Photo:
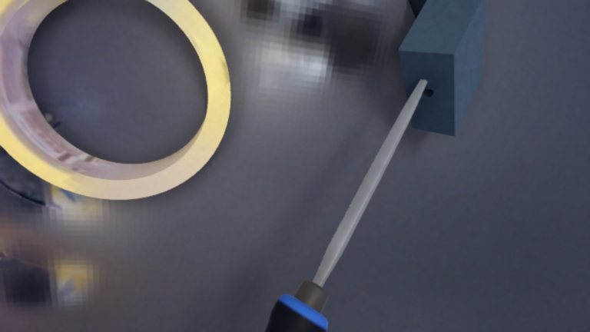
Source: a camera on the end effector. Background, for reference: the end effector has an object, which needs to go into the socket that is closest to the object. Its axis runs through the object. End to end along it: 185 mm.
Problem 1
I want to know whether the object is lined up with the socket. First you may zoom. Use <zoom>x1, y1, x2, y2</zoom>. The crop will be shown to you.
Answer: <zoom>360, 30, 480, 150</zoom>
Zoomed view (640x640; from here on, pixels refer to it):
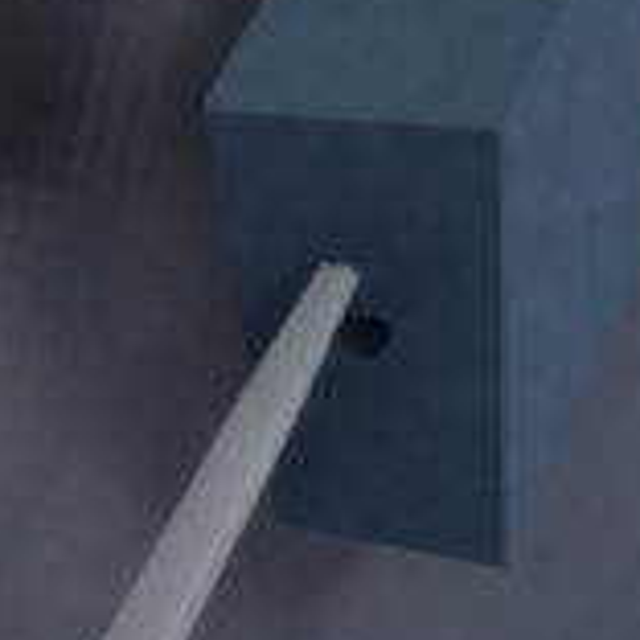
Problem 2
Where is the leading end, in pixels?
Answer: (336, 276)
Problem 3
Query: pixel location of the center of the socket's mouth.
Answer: (361, 336)
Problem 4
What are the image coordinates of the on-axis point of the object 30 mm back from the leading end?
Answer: (181, 572)
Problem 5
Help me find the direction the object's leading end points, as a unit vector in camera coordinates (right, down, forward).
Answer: [0.50, -0.80, 0.32]
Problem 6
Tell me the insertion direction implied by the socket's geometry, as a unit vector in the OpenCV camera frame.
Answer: [0.50, -0.80, 0.32]
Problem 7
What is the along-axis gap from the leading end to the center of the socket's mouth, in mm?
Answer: 4.9 mm
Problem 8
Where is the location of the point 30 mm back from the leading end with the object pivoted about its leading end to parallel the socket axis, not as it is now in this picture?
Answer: (180, 572)
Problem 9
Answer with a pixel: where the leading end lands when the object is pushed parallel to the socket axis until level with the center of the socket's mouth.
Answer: (359, 232)
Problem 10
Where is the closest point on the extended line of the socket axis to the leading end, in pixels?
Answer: (339, 379)
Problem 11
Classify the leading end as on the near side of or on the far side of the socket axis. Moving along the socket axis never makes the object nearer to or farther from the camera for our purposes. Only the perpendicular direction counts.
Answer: Near side
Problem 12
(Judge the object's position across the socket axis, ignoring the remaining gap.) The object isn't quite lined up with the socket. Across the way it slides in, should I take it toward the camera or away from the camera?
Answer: away
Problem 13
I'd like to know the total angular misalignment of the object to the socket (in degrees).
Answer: 0.1°
